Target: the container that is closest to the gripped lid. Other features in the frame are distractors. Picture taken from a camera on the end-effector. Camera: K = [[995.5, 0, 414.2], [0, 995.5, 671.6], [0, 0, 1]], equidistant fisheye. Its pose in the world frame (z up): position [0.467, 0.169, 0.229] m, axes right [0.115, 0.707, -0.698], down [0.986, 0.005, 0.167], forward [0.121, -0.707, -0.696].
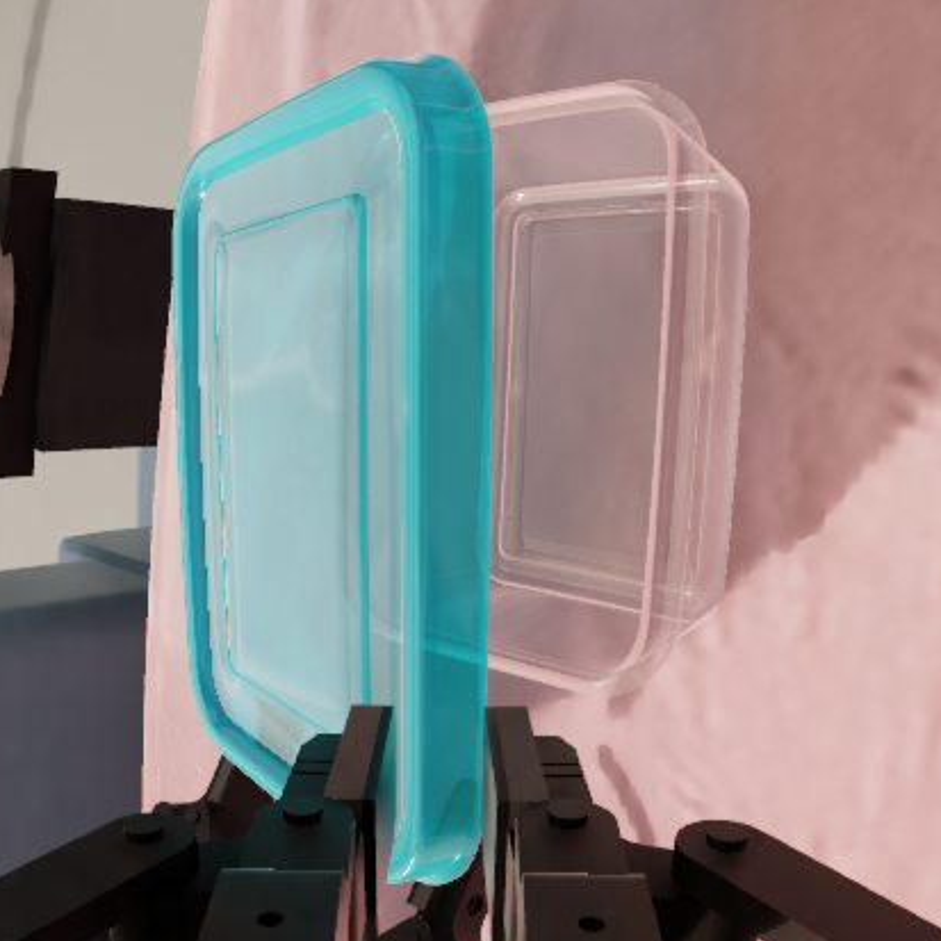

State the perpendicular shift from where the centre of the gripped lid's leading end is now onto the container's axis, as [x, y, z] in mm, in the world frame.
[-19.6, 0.4, 0.0]
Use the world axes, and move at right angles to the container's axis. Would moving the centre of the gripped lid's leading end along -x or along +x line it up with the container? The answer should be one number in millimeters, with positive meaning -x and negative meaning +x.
19.6
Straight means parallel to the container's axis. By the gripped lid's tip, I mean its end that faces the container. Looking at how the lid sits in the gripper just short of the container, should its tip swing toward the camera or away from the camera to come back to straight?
Its tip should swing 13° away from the camera.
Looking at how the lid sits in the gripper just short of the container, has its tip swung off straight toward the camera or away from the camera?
Its tip has swung 13° toward the camera.
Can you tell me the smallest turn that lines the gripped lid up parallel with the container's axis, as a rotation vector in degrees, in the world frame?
[-13, 0, 0]
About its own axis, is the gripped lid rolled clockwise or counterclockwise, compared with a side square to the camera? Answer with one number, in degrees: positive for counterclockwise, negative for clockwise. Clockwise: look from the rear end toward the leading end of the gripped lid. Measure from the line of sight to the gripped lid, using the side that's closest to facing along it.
-7
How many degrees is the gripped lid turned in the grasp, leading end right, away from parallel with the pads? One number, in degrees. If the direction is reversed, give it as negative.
55
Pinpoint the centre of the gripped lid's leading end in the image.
x=317, y=467
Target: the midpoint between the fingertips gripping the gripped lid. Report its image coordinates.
x=437, y=779
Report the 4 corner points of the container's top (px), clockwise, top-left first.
x=347, y=133, x=678, y=72, x=640, y=709, x=330, y=622
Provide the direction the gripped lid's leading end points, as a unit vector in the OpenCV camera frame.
[0.84, -0.17, 0.52]
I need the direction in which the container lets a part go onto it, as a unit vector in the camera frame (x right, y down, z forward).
[0.70, -0.17, 0.70]
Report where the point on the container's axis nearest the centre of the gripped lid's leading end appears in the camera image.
x=307, y=369
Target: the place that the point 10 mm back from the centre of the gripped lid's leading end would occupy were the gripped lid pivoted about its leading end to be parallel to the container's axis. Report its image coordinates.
x=277, y=469
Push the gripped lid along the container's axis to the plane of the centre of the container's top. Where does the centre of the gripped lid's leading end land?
x=488, y=462
